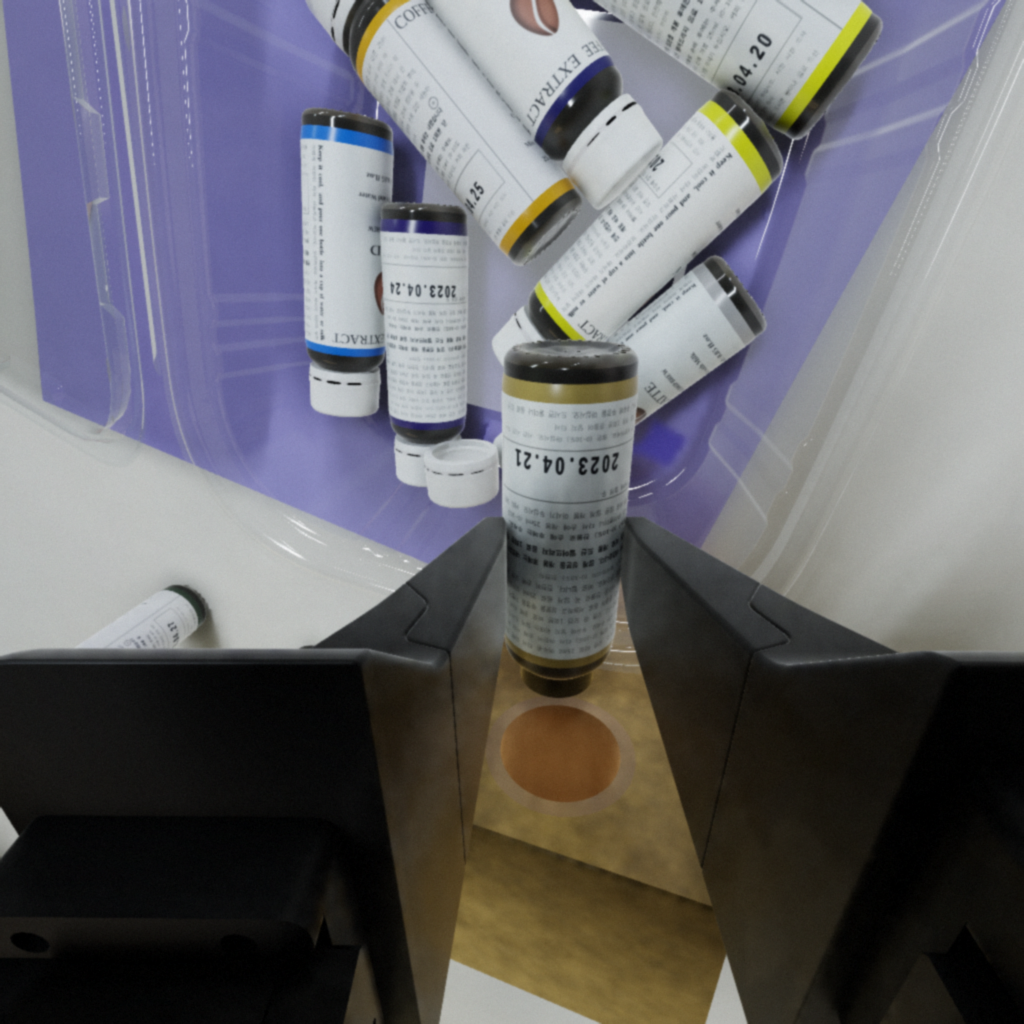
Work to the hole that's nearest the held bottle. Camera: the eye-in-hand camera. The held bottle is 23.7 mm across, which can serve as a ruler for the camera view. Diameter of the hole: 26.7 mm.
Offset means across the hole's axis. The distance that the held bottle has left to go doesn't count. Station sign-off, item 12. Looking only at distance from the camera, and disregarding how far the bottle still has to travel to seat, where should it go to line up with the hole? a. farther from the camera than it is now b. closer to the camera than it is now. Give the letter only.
b

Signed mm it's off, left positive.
2 mm
